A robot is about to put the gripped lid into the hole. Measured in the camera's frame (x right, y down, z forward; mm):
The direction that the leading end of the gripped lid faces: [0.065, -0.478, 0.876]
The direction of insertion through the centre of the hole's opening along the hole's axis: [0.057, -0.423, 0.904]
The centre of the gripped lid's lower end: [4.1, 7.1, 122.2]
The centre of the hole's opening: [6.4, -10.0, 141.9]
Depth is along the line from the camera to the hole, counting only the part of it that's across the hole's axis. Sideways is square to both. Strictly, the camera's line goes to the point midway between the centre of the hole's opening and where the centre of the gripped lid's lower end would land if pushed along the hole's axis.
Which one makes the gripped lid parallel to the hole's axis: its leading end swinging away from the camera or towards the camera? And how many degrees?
4° away
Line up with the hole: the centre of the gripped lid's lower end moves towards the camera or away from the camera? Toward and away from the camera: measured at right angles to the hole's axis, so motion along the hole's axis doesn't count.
Towards
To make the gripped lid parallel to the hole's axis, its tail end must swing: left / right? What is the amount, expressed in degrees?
0°
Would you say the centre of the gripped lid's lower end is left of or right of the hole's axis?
Left
